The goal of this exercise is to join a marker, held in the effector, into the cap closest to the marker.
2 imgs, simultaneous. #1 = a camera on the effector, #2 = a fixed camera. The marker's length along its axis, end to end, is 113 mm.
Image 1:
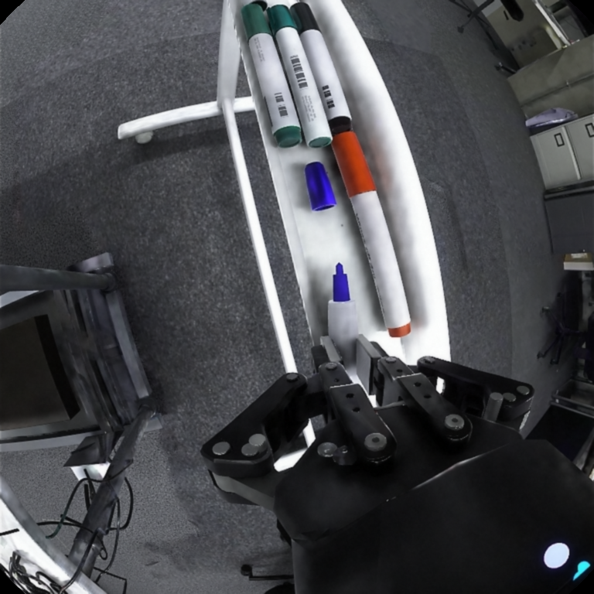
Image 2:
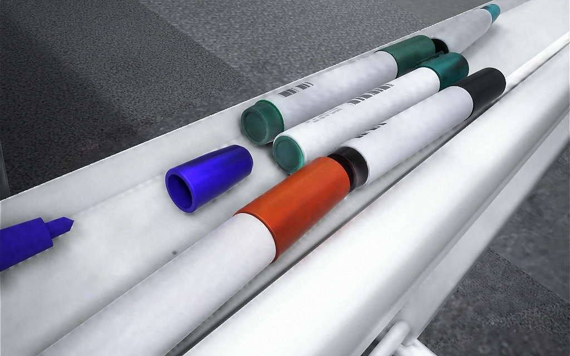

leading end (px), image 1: [338, 262]
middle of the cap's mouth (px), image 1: [324, 207]
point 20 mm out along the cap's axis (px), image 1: [332, 240]
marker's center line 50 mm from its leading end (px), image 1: [344, 346]
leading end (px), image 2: [74, 220]
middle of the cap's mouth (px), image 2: [179, 191]
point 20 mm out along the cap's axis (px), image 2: [124, 220]
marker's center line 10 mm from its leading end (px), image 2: [33, 236]
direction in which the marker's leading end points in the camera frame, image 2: [0.76, -0.35, 0.56]
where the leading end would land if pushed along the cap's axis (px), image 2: [176, 171]
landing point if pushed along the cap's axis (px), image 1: [325, 205]
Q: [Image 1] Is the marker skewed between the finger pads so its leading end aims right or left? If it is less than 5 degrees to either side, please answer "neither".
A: neither
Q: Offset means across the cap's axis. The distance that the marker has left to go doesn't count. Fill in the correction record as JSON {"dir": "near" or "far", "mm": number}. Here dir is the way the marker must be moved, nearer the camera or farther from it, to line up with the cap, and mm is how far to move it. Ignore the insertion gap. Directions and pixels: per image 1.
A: {"dir": "far", "mm": 7.1}
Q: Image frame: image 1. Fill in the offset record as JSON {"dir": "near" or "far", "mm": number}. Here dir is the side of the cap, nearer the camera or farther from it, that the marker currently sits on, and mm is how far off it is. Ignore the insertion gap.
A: {"dir": "near", "mm": 7.1}
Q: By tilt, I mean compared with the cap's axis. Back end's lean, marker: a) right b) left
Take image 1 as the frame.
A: b
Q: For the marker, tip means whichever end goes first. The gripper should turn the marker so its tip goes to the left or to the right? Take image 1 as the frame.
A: So the tip goes to the left.
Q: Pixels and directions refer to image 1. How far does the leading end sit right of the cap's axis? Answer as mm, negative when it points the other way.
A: 0.6
